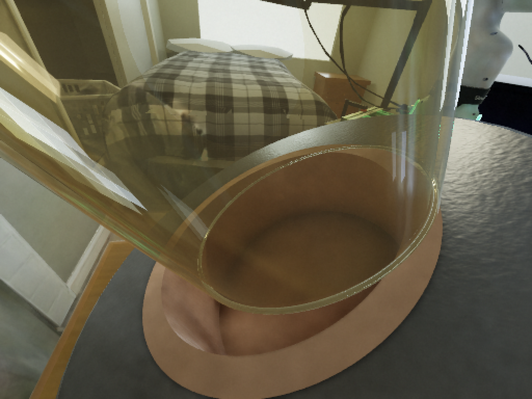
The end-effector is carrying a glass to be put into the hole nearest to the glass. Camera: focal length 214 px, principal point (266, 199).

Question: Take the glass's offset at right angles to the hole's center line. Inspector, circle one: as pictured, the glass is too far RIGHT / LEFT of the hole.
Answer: Right
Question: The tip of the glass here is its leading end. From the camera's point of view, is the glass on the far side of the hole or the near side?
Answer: The near side
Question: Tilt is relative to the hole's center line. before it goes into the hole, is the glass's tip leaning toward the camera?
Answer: yes
